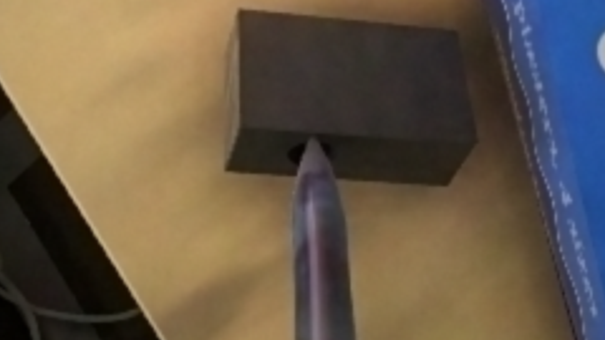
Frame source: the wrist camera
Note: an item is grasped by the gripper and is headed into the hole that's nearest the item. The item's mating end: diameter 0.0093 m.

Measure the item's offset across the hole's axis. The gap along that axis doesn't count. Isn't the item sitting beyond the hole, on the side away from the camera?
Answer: No
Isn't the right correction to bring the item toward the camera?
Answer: No
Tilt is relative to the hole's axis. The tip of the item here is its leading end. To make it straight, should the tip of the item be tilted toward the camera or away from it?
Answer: The tip should be tilted 17° toward the camera.
